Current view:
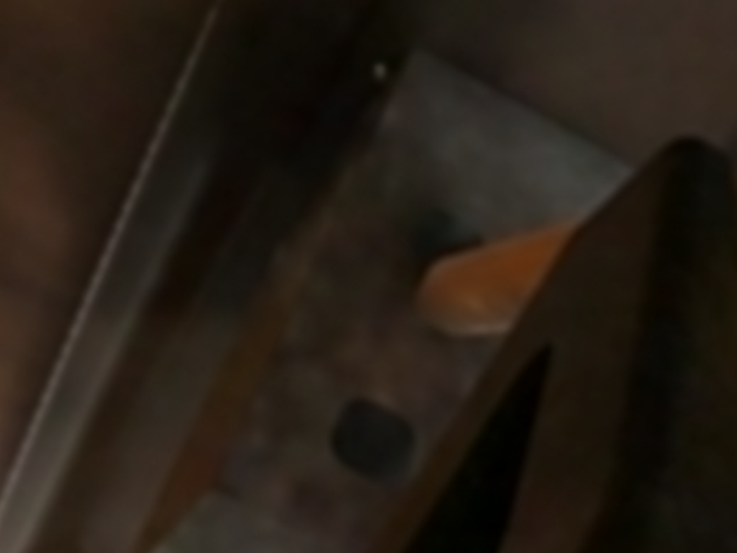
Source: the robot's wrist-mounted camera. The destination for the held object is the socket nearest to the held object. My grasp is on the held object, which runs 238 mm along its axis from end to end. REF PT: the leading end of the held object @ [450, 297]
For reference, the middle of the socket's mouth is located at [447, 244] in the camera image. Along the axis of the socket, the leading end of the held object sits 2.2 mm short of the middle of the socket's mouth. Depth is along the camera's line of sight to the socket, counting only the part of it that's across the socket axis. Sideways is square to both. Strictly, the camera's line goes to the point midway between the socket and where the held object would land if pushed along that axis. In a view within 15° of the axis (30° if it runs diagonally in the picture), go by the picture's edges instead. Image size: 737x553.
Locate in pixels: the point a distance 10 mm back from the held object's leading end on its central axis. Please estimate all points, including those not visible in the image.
[481, 291]
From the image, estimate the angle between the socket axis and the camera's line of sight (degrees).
40
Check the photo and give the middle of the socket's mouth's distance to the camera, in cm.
15.4 cm
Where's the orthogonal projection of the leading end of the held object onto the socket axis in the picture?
[457, 234]
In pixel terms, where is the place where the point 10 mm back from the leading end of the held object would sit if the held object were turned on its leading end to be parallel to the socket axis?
[495, 249]
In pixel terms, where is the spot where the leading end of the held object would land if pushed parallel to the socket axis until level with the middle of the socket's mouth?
[440, 307]
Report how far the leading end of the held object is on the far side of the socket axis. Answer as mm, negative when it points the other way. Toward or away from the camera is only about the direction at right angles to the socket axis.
-7.0
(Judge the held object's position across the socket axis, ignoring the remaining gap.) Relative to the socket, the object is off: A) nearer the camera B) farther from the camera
A
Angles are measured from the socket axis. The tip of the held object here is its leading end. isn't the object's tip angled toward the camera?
no
